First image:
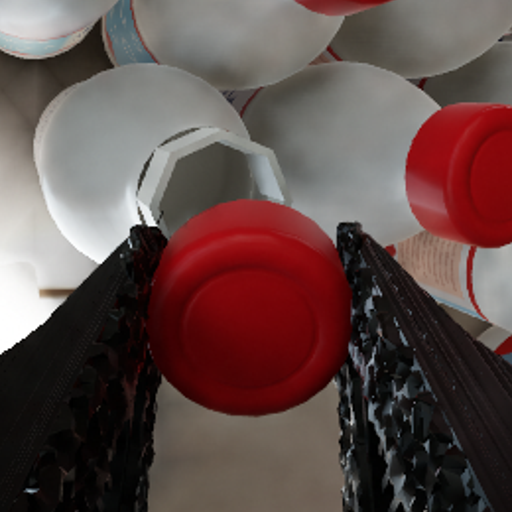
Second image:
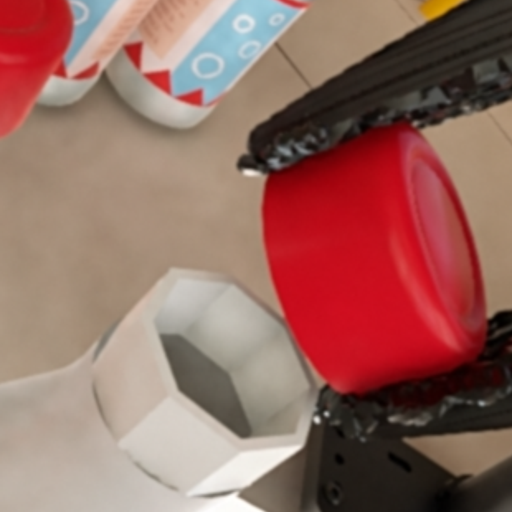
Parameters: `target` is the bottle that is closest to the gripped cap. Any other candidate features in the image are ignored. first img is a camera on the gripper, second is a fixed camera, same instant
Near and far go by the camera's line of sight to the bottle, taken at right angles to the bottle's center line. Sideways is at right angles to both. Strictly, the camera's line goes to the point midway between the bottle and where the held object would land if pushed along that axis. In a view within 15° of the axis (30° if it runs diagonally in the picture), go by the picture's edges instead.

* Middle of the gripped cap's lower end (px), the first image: (249, 291)
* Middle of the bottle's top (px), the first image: (223, 204)
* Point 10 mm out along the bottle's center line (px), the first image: (243, 214)
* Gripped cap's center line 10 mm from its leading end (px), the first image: (249, 319)
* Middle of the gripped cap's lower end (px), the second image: (330, 273)
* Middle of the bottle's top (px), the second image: (236, 355)
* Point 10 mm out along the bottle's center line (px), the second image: (295, 305)
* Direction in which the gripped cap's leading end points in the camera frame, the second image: [-0.90, 0.24, 0.36]
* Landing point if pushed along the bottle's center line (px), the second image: (284, 313)
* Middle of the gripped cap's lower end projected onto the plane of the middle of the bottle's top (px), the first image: (232, 278)

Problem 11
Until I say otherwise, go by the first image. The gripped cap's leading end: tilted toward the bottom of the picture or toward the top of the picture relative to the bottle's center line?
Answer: Up

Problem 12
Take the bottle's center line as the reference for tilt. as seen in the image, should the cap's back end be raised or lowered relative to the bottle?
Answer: it should be raised.

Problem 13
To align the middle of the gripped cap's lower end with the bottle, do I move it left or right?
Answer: Left

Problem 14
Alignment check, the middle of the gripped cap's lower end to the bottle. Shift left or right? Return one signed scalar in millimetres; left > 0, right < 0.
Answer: 1.6

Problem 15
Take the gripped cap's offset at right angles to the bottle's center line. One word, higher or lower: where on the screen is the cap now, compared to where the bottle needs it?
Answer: lower

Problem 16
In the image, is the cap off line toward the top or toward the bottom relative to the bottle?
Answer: Toward the bottom

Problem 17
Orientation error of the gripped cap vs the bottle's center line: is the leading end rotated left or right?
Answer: Right

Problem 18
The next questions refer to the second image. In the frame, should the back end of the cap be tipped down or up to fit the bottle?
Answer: up

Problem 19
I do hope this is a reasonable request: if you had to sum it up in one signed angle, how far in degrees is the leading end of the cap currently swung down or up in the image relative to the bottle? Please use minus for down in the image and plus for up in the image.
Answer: +21°

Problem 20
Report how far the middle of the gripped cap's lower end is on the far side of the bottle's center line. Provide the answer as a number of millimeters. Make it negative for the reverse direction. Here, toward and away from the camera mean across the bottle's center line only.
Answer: 12.5
